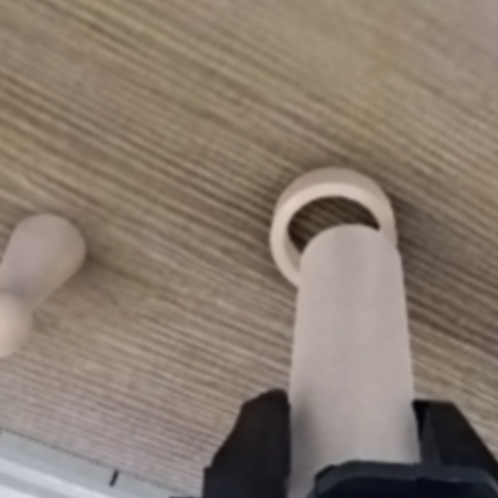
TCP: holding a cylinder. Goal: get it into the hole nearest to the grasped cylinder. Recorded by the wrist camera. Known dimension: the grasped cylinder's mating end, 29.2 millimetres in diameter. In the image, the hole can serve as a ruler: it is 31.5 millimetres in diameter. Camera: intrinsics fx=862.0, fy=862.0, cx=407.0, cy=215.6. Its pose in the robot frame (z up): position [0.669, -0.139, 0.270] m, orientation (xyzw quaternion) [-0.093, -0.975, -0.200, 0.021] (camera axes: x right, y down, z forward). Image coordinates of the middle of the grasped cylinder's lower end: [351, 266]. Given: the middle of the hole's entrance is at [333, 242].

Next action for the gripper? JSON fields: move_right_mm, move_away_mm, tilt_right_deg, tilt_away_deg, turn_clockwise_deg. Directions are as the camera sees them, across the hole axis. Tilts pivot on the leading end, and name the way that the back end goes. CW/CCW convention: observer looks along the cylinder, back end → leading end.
{"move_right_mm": -5.1, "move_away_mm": 5.6, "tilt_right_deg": 1, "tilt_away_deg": -8, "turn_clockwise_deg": 0}

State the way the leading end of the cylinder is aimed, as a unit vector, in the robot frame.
[-0.04, -0.13, -0.99]

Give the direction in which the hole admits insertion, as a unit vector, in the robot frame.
[0.00, 0.00, -1.00]

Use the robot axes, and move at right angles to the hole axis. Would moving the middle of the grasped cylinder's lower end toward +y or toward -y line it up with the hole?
+y
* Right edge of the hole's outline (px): [383, 240]
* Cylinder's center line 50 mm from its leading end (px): [351, 383]
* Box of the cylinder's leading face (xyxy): [300, 223, 401, 307]
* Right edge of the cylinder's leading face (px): [401, 266]
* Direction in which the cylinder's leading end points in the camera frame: [-0.06, -0.51, 0.86]
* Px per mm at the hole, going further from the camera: 2.8
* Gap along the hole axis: 30.1 mm
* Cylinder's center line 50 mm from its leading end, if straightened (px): [355, 360]
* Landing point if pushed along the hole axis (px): [349, 225]
